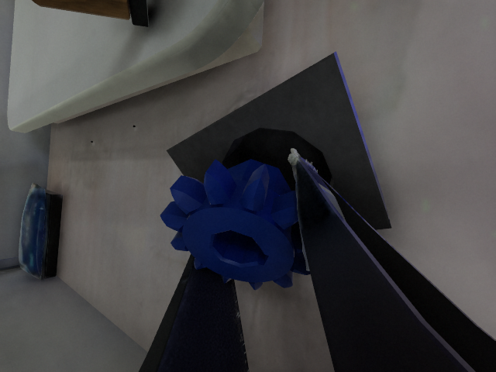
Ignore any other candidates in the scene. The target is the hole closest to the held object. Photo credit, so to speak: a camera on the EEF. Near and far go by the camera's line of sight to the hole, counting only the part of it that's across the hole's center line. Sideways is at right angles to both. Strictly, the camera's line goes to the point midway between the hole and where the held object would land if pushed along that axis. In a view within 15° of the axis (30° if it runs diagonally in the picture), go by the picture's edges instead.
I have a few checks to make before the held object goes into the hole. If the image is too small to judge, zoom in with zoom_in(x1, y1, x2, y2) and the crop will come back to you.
zoom_in(140, 70, 370, 300)
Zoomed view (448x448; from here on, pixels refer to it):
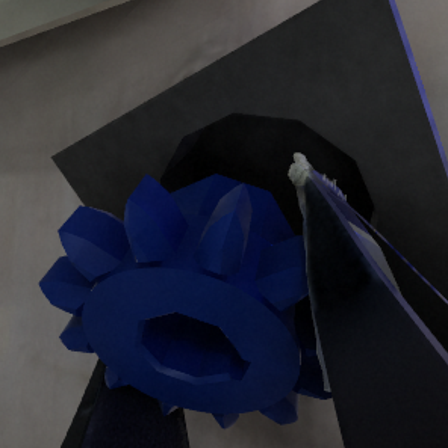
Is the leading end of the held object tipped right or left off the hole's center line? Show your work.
Leading end at (225, 232)
30 mm back along its center line: (186, 351)
If it were straight, that would be at (160, 338)
The difference has a component of 28.9 px right
At about 6.65 px/mm, that's 28.9 / 6.65 = 4.3 mm
Its rear end leans asin(4.3 / 30) = 8° that way, so its leading end points left
=> Left
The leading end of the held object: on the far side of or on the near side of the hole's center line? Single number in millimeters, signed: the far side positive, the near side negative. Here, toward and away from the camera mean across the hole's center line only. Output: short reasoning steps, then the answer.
Leading end at (225, 232), hole at (258, 221)
Gap along the axis ≈ 4.1 mm
Pushed straight in, it lands at (232, 222)
Its miss has a component of 13.7 px to the far side
Scale that way ≈ 3.79 px/mm
Offset = 13.7 / 3.79 = 3.6 mm
=> 3.6
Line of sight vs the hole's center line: 35 deg
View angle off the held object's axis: 39 deg
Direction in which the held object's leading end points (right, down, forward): [0.23, -0.59, 0.78]
